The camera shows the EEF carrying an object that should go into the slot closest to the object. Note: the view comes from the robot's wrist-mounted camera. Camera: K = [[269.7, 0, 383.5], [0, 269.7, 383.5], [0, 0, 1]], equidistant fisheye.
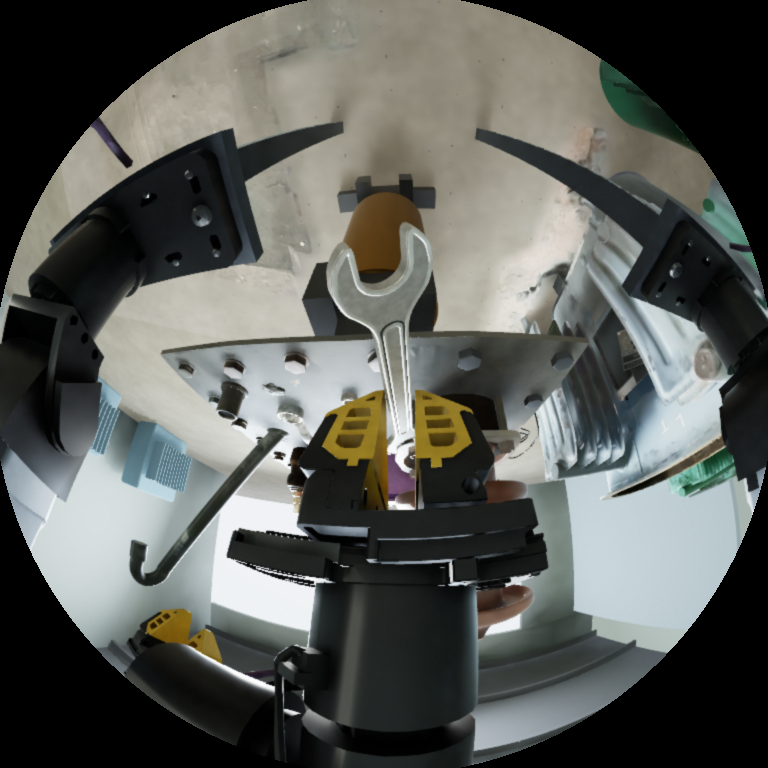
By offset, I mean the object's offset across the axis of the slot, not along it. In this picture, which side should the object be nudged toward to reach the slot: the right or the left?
It should be nudged toward the left.
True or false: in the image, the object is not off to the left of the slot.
True
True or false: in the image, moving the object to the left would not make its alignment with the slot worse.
True
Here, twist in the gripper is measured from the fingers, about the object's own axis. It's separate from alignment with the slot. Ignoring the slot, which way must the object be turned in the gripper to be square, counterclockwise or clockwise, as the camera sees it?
It must be turned clockwise in the gripper.
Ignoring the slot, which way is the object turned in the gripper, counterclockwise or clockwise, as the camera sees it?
It's turned counterclockwise in the gripper.
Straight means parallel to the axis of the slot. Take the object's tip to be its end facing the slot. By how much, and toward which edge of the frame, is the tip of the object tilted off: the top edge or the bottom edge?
3.5° toward the top edge
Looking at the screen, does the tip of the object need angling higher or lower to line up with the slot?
Lower
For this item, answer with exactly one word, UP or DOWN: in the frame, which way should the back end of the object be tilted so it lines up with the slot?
UP
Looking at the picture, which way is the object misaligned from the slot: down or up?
Up
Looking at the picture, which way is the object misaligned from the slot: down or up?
Up
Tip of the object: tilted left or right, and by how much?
Right by 1.6°
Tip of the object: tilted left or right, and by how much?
Right by 1.6°
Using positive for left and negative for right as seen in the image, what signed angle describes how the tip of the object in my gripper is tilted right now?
-1.6°
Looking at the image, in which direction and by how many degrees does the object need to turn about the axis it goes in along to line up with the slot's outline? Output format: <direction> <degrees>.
clockwise 27.5
